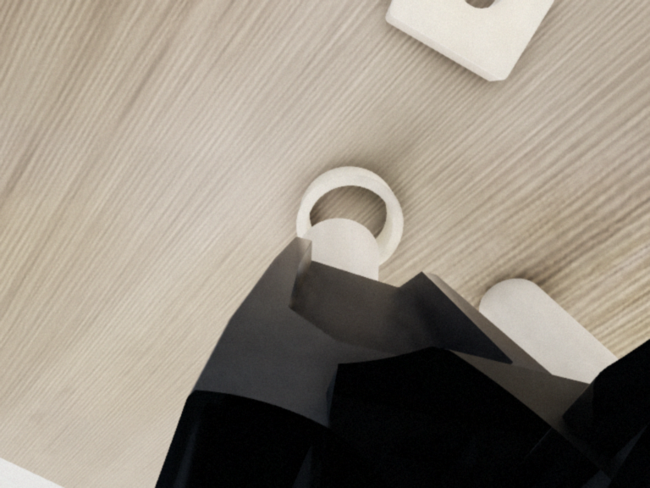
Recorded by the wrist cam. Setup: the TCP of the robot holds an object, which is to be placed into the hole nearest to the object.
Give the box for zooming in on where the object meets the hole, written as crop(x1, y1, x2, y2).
crop(240, 150, 420, 330)
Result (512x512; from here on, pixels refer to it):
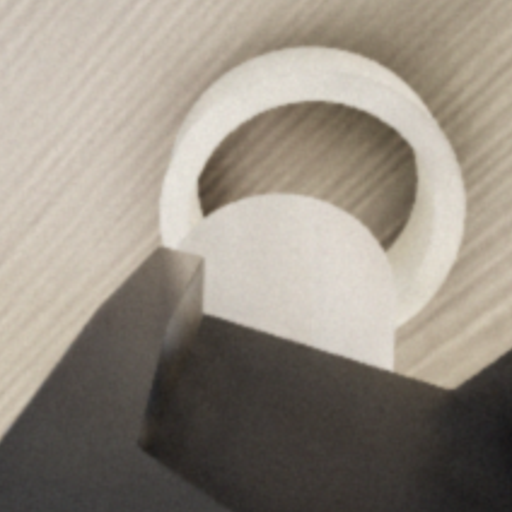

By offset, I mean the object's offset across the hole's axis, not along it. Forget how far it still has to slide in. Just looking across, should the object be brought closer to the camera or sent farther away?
farther away

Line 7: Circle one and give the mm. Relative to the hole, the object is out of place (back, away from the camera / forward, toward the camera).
Forward, toward the camera, 3.0 mm

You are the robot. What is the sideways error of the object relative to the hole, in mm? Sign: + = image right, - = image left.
-4.8 mm

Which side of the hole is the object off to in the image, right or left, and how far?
Left, 4.8 mm

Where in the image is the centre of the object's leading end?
(278, 302)

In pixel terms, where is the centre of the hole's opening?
(312, 221)

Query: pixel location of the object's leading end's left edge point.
(162, 313)

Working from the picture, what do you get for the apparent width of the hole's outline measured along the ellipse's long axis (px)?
245

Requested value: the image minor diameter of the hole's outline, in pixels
226

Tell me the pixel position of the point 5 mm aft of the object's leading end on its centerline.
(280, 323)

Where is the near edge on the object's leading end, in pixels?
(266, 192)

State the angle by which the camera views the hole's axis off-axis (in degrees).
21

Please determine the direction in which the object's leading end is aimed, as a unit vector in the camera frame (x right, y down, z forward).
[0.00, -0.39, 0.92]

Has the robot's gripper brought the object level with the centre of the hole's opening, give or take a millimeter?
no

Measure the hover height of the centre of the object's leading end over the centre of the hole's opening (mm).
30.4

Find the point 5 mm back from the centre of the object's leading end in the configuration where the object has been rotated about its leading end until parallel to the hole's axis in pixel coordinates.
(279, 324)

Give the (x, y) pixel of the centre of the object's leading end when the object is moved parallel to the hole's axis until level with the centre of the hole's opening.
(274, 203)
